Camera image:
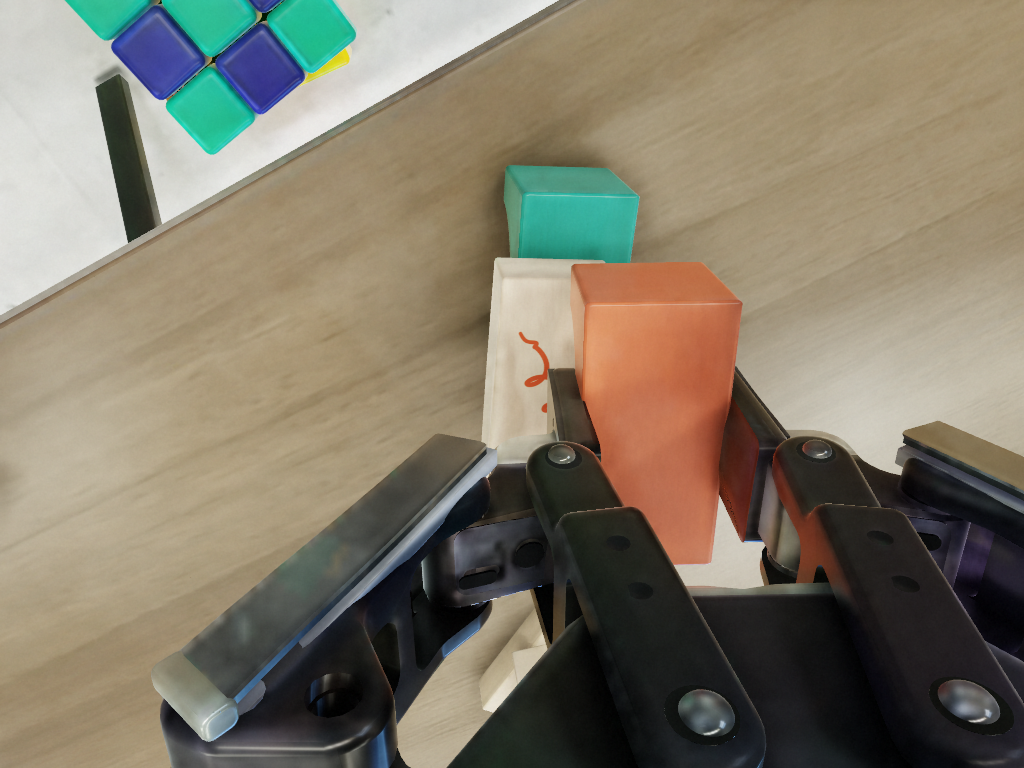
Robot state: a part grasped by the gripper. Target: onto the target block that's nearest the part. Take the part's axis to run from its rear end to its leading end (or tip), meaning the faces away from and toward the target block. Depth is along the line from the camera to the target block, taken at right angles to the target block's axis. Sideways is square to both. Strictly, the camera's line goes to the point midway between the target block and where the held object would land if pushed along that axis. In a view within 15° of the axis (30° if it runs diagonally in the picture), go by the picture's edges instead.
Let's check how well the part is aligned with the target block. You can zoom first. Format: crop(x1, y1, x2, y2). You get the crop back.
crop(420, 90, 980, 650)
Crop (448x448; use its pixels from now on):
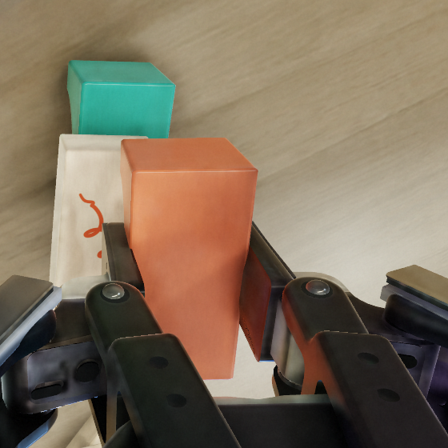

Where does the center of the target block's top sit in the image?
(103, 240)

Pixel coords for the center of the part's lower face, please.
(167, 236)

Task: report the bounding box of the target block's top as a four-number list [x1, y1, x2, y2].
[51, 149, 161, 319]

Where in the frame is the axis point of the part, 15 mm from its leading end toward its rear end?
(177, 258)

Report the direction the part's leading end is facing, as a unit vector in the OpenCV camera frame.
[-0.02, -0.40, 0.92]

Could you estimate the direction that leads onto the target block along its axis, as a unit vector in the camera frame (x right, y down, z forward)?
[-0.15, -0.48, 0.86]

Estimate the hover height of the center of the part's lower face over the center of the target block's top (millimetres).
12.9 mm

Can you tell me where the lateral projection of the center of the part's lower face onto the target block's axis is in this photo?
(111, 262)

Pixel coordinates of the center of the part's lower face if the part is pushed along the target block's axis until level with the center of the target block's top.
(156, 216)

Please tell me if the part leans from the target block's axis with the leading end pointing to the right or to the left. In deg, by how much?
Right, 4.2°

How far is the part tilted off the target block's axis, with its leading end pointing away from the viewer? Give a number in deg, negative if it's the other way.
8.5

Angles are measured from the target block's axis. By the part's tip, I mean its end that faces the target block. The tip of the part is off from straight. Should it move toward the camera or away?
toward

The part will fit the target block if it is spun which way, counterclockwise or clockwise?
clockwise

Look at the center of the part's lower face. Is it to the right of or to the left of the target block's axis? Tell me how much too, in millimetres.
Right, 18.3 mm

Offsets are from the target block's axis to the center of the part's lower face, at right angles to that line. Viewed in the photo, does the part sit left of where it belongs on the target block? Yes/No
No
